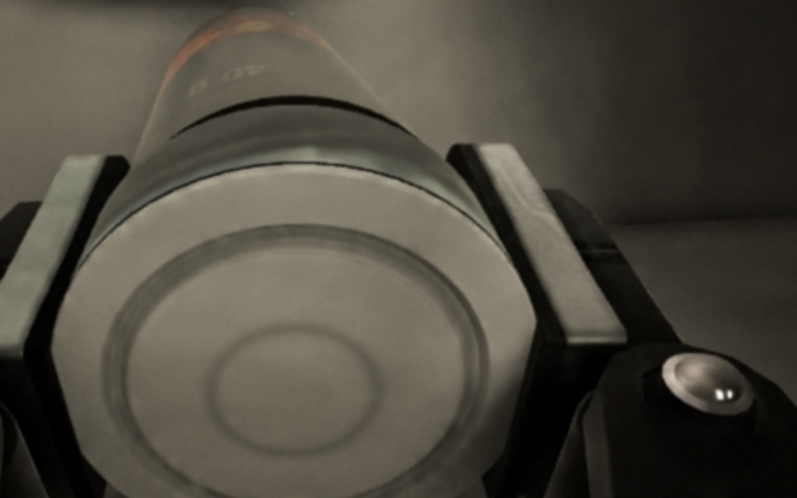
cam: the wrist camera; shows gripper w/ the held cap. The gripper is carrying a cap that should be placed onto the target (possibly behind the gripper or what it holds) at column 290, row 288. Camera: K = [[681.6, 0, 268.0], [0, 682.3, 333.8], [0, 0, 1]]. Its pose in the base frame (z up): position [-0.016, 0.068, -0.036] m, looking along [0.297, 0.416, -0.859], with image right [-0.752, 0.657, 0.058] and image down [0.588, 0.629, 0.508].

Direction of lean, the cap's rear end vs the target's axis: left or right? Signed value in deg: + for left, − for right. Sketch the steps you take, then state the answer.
Leading end at (290, 309)
10 mm back along its center line: (292, 374)
If it were straight, that would be at (299, 365)
The difference has a component of 8.8 px left
At about 11.53 px/mm, that's 8.8 / 11.53 = 0.8 mm
Its rear end leans asin(0.8 / 10) = 5° that way, so its leading end points right
Answer: 5
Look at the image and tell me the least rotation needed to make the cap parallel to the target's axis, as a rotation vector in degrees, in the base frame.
[2, -6, 0]
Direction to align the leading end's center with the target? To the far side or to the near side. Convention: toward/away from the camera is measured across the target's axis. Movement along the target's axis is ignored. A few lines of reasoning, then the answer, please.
Leading end at (290, 309), target at (290, 288)
Gap along the axis ≈ 6.7 mm
Pushed straight on, it lands at (284, 280)
Its miss has a component of 9.5 px to the near side
Scale that way ≈ 8.3 px/mm
Offset = 9.5 / 8.3 = 1.1 mm
Answer: far side
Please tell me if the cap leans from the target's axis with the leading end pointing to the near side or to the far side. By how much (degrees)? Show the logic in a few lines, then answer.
Leading end at (290, 309)
10 mm back along its center line: (292, 374)
If it were straight, that would be at (299, 365)
The difference has a component of 8.6 px to the far side
At about 9.58 px/mm, that's 8.6 / 9.58 = 0.9 mm
Its rear end leans asin(0.9 / 10) = 5° that way, so its leading end points to the near side
Answer: 5° to the near side
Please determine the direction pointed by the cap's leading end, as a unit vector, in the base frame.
[-0.11, -0.04, -0.99]
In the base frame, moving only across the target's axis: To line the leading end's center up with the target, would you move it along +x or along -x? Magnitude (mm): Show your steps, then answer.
Move right ≈ 0.5 mm, along [-0.86, 0.51, 0.00]
Move to the far side ≈ 1.1 mm, along [0.51, 0.86, 0.00]
x: 0.5 × -0.86 + 1.1 × 0.51 = 0.1 mm
Answer: 0.1 mm +x
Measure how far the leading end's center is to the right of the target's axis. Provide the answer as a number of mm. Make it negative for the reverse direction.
-0.5
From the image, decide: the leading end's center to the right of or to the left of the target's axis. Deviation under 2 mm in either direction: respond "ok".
ok
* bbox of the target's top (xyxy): [103, 94, 474, 435]
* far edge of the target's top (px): (317, 432)
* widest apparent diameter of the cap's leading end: 415 px
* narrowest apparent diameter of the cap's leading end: 346 px
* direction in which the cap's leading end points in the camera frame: [0.00, -0.59, 0.80]
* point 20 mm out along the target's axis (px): (311, 397)
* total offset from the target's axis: 1.2 mm
